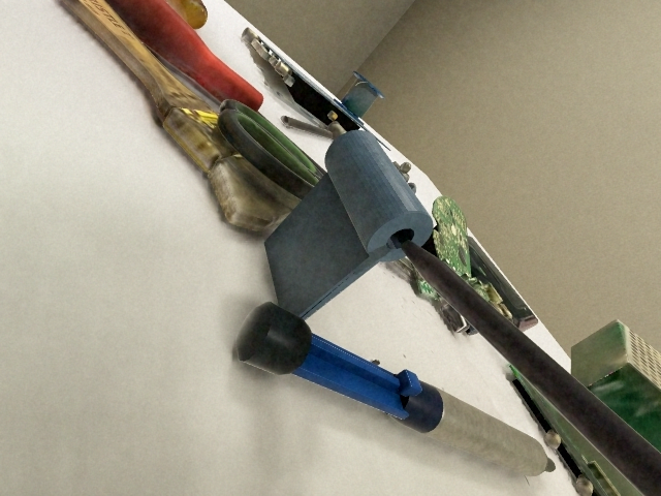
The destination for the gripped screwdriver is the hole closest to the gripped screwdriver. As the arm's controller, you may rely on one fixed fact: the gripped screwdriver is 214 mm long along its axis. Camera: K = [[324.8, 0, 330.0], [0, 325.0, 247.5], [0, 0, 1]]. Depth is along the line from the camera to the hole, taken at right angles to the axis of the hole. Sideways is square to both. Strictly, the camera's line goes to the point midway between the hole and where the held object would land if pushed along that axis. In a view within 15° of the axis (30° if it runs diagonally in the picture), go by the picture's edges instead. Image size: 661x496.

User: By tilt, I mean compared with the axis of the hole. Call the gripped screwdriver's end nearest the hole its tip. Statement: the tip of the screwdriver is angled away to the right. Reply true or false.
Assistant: false

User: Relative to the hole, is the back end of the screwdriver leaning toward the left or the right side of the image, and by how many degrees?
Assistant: Toward the right side, 11 degrees

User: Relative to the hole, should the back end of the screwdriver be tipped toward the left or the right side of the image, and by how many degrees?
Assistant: Toward the left side, 11 degrees

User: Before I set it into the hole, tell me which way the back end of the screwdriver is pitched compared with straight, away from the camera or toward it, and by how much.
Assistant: Toward the camera by 7°

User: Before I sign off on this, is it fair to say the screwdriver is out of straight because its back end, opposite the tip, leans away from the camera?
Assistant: No

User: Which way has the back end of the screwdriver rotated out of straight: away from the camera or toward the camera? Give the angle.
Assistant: Toward the camera, 7°
